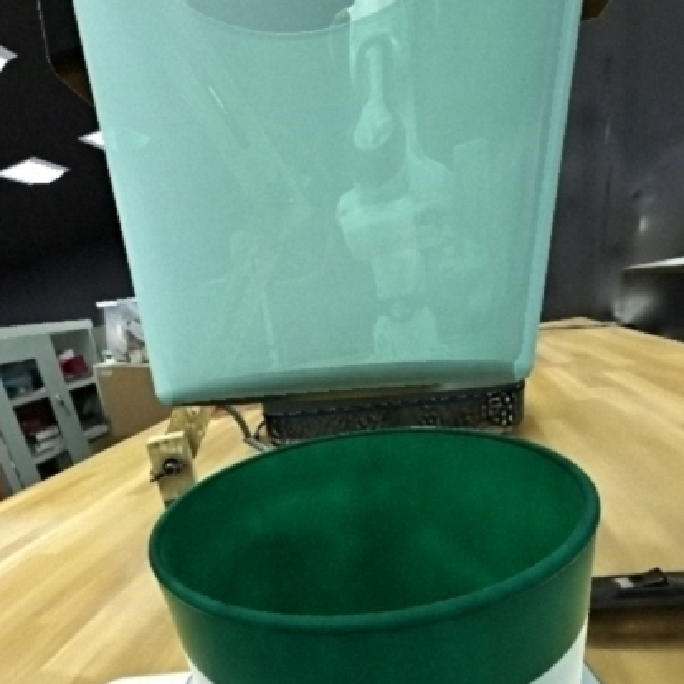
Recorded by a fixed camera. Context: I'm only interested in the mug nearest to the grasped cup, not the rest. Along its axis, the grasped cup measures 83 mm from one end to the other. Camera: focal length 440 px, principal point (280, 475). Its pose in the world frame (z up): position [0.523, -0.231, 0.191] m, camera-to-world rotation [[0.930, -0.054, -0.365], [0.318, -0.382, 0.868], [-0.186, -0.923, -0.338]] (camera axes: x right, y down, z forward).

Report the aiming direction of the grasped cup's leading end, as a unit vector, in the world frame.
[-0.05, -0.23, -0.97]

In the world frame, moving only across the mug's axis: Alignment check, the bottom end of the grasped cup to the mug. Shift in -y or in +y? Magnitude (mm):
-y, 0.1 mm

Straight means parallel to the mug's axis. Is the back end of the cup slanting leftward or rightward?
It slants rightward.

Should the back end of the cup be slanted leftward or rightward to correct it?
It should be slanted leftward.

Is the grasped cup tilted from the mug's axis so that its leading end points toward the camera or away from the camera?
toward

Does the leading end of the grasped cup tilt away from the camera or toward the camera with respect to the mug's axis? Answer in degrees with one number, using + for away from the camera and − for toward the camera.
-12.5

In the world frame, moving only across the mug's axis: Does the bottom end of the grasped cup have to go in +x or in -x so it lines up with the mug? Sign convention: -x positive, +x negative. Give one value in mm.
-0.5

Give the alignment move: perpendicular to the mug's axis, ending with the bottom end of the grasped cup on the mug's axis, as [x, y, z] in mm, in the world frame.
[0.5, -0.1, 0.0]

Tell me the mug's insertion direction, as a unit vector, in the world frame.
[0.00, 0.00, -1.00]

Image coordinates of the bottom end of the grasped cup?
(334, 397)

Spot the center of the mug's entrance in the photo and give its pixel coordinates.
(350, 487)

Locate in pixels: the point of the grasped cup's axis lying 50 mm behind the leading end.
(320, 70)

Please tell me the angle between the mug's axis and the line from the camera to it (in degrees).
67.3°

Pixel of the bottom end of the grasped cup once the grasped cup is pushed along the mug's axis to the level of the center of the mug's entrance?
(348, 487)
